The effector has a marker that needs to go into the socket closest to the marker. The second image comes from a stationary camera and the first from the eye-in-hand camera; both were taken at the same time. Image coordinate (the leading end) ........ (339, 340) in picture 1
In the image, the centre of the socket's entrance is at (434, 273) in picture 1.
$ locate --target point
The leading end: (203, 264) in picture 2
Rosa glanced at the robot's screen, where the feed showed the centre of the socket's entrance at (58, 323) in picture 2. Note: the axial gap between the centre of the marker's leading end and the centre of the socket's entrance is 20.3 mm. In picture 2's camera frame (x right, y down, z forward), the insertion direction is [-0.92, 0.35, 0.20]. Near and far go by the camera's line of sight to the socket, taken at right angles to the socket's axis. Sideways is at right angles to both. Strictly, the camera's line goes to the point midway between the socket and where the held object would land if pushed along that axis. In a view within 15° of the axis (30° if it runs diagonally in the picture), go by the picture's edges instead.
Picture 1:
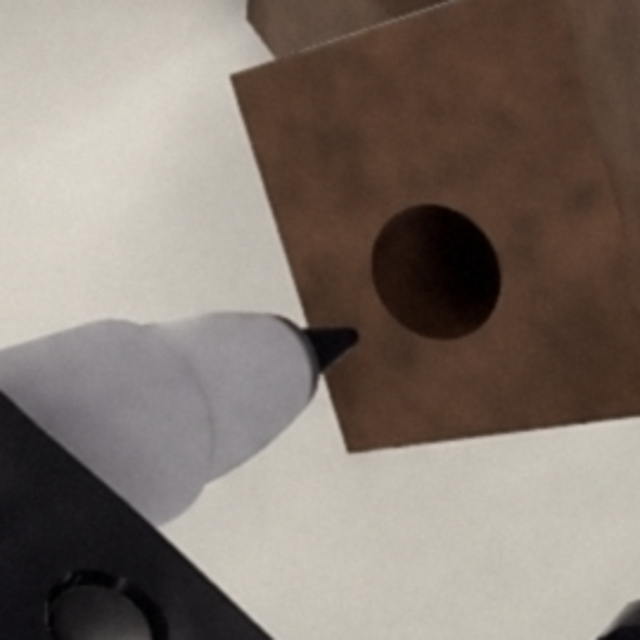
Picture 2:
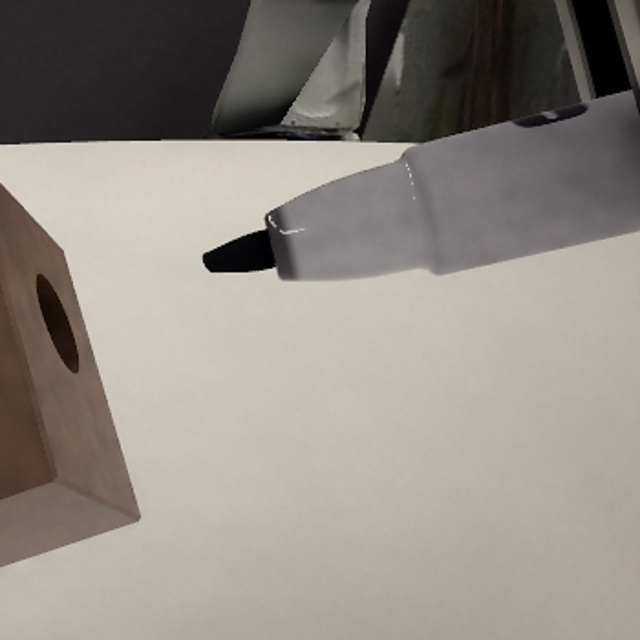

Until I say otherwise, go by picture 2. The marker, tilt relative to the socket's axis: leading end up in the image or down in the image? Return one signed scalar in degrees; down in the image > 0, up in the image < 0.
-7
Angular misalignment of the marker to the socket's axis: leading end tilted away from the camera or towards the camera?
towards
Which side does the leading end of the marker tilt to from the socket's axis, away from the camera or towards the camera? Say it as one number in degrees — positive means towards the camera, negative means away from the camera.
3
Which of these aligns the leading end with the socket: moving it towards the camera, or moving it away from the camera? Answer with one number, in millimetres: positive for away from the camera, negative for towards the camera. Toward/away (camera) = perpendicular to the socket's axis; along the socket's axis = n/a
0
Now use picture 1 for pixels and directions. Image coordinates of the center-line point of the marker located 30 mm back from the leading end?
(105, 431)
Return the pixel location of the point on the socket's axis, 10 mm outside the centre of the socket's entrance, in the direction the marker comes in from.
(388, 302)
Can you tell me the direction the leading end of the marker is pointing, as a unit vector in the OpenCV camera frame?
[0.66, -0.24, 0.72]
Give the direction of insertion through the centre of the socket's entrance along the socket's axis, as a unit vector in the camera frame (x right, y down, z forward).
[0.56, -0.32, 0.76]
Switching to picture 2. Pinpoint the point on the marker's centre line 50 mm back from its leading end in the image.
(615, 165)
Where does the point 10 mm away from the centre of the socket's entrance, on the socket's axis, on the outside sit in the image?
(129, 296)
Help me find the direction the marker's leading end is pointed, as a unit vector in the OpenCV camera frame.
[-0.96, 0.23, 0.15]
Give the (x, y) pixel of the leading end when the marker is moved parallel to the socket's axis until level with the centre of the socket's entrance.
(56, 320)
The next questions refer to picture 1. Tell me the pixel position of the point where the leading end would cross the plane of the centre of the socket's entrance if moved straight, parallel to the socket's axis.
(438, 276)
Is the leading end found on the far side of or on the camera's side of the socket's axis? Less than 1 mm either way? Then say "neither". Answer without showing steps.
neither
